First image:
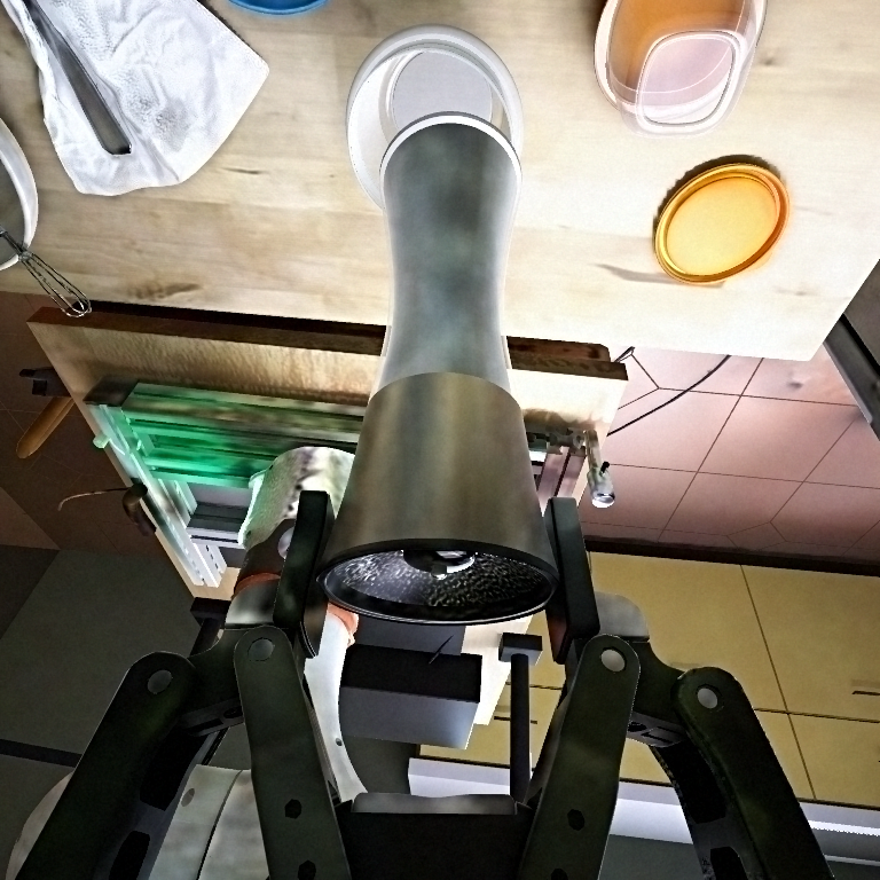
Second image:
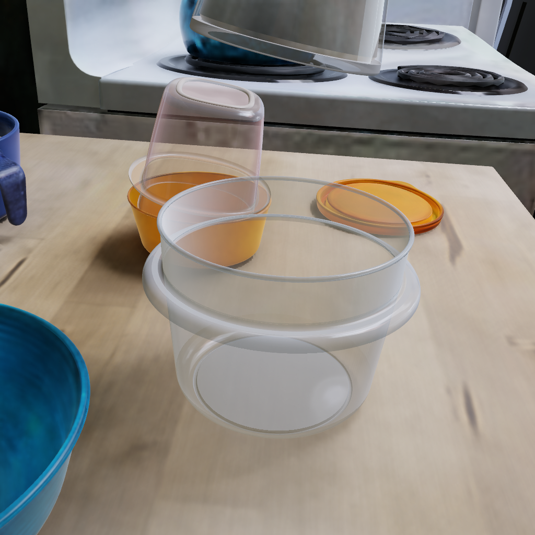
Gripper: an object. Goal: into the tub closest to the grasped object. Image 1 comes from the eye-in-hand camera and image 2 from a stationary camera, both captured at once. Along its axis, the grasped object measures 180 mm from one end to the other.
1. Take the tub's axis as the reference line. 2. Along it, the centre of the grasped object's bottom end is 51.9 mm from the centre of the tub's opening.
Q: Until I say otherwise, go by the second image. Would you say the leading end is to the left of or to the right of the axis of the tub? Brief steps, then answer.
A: Leading end at [284, 50], tub at [285, 218]
Gap along the axis ≈ 51.9 mm
Pushed straight in, it lands at [275, 201]
Its miss has a component of 11.3 px to the left
Scale that way ≈ 2.87 px/mm
Offset = 11.3 / 2.87 = 3.9 mm
Answer: left
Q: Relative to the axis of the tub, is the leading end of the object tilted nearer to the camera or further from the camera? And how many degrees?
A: nearer, 4 degrees
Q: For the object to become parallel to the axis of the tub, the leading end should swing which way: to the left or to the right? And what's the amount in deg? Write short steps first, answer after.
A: Leading end at [284, 50]
10 mm back along its center line: [292, 18]
If it were straight, that would be at [287, 17]
The difference has a component of 5.4 px to the right
At about 3.18 px/mm, that's 5.4 / 3.18 = 1.7 mm
Its back end leans asin(1.7 / 10) = 10° that way, so its leading end points to the left
Answer: right, 10 degrees
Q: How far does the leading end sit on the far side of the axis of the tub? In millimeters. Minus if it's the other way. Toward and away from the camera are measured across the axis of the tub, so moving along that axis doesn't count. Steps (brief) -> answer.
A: The second image: leading end at [284, 50], tub at [285, 218]
The first image: leading end at [450, 185], tub at [429, 150]
Let g be the gap along the axis, d the offset away from the second image's camera, and s the offset to the right in the second image
s ≈ -3.9 mm
In the second image it looks 53.7 mm out along the axis: 0.92 g + 0.39 d = 53.7
In the first image it looks 13.1 mm across the axis (right is positive): 0.95 d + 0.31 s = 13.1
Solving: g = 52.0 mm, d = 15.1 mm
Answer: 15.1
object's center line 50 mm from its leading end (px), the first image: [448, 259]
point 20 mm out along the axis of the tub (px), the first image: [424, 165]
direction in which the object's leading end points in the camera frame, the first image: [0.03, -0.84, 0.55]
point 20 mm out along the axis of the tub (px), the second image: [289, 161]
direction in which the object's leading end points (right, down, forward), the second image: [-0.22, 0.89, 0.39]
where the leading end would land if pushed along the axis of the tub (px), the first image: [459, 143]
